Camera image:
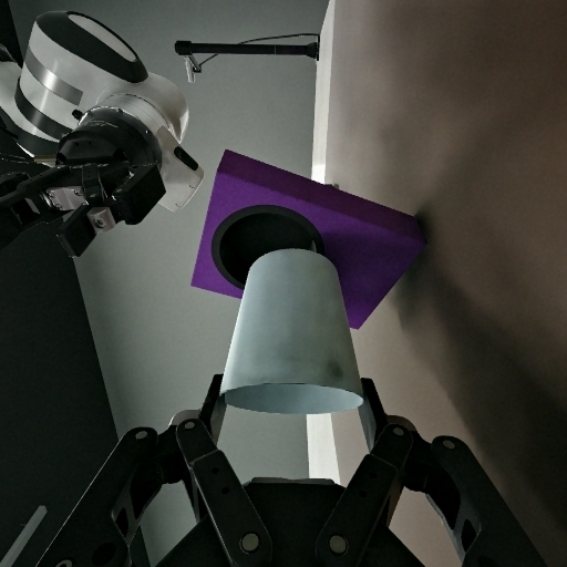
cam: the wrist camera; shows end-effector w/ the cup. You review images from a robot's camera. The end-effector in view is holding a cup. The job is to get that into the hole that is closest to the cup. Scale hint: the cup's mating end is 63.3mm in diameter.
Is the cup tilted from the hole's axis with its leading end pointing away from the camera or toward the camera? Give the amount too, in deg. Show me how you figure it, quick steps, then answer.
If it were straight, the cup would be seen about 40° from end-on
It's seen about 57° from end-on
Its rear end leans 57 - 40 = 17° away from the camera, so its leading end points toward the camera
Answer: Toward, 17°

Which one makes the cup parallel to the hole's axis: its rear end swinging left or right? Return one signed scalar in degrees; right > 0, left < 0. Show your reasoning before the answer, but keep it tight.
Leading end at [293, 271]
50 mm back along its center line: [291, 343]
If it were straight, that would be at [293, 330]
The difference has a component of 0.1 px left
At about 1.77 px/mm, that's 0.1 / 1.77 = 0.1 mm
Its rear end leans asin(0.1 / 50) = 0° that way
Answer: 0

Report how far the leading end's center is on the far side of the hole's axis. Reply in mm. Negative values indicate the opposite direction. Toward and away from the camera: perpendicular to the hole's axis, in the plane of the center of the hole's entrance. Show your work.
Leading end at [293, 271], hole at [267, 255]
Gap along the axis ≈ 8.1 mm
Pushed straight in, it lands at [293, 263]
Its miss has a component of 7.1 px away from the camera
Scale that way ≈ 1.17 px/mm
Offset = 7.1 / 1.17 = 6.1 mm
Answer: +6.1
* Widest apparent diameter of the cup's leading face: 80 px
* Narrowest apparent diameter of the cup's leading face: 45 px
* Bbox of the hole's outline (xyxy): [219, 212, 315, 290]
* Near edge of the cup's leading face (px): [295, 246]
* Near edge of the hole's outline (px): [268, 212]
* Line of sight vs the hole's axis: 38°
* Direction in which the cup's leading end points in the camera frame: [0.03, -0.85, 0.52]
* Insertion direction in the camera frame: [0.02, -0.67, 0.74]
